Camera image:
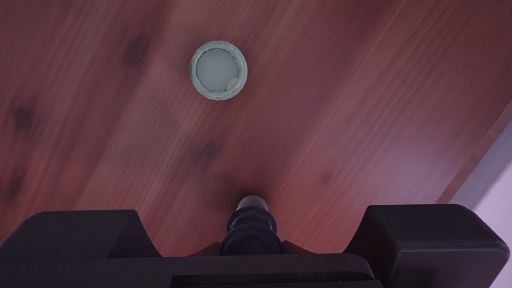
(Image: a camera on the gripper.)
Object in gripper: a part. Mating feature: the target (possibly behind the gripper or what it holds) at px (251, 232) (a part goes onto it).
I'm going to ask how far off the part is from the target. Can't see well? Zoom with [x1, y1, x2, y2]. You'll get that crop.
[180, 158, 310, 288]
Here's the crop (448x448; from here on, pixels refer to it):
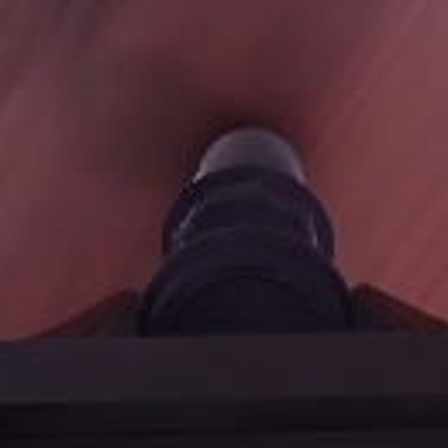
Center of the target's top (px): [247, 257]
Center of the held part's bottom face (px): [246, 327]
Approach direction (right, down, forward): [0.01, -0.20, 0.98]
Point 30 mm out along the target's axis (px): [244, 349]
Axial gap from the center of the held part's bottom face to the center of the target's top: 34.5 mm
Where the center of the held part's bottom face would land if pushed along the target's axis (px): [250, 224]

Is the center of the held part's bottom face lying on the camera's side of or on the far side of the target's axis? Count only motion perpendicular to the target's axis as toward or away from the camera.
Camera's side

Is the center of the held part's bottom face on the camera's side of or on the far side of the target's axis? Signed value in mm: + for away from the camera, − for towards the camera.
-7.1
